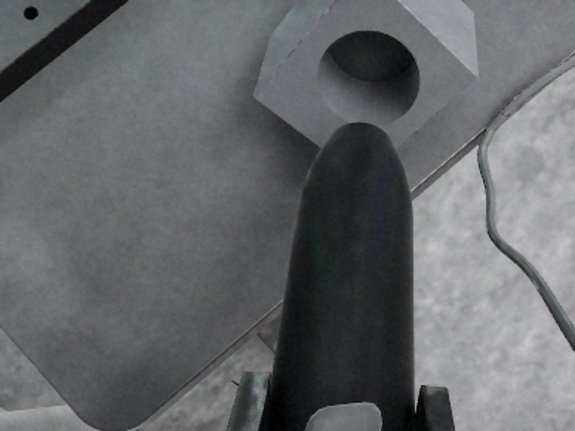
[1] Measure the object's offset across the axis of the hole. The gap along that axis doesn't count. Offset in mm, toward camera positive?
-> -10.5 mm

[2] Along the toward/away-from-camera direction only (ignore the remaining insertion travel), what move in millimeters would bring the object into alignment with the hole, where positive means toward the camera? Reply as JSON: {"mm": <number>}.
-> {"mm": 10.5}

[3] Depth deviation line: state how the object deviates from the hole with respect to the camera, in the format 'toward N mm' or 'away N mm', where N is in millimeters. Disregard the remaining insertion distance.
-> away 10.5 mm
